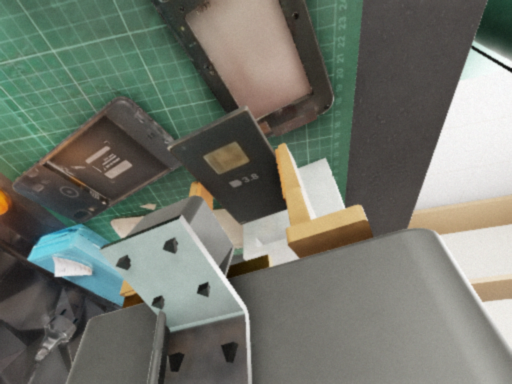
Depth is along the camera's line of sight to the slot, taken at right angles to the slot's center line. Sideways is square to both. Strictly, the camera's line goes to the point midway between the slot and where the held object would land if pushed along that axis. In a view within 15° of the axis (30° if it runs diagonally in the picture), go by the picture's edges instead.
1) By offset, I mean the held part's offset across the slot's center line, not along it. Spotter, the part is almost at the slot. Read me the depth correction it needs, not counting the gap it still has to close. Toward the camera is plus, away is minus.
-2.5 mm

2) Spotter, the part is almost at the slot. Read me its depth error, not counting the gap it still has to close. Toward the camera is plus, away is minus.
+2.5 mm

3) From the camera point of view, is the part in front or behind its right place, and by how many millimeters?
In front, 2.5 mm
